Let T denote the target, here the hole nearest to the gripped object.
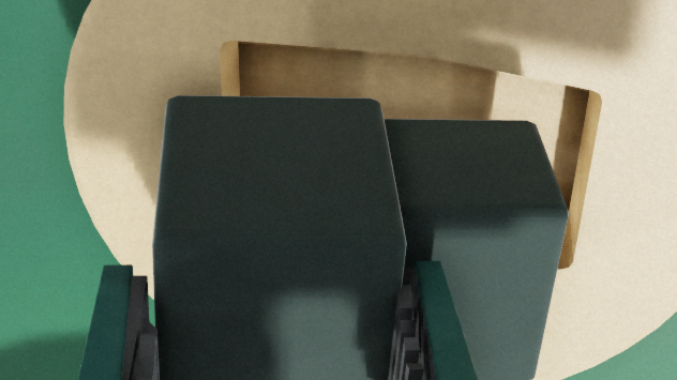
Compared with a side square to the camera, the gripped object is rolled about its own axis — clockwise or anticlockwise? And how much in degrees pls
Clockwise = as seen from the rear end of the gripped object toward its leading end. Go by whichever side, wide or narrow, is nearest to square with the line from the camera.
9° clockwise
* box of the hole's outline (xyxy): [220, 42, 600, 273]

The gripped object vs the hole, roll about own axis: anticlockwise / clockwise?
clockwise

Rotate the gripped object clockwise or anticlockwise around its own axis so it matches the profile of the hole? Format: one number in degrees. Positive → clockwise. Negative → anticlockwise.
-2
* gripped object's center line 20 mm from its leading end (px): [358, 280]
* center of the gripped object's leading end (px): [349, 205]
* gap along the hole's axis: 9.4 mm
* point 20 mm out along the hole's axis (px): [397, 244]
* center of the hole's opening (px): [405, 171]
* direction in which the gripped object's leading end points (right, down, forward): [-0.12, -0.56, 0.82]

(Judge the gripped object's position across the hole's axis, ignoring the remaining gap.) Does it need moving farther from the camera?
No.

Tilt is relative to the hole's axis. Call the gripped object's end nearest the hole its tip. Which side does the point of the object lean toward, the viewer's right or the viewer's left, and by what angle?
The viewer's left, 10°

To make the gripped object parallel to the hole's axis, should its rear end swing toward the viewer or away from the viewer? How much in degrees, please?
3° away

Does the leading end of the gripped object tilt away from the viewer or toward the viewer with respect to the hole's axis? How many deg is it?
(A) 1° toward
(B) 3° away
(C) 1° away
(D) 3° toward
B
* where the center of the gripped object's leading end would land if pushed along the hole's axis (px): [354, 173]
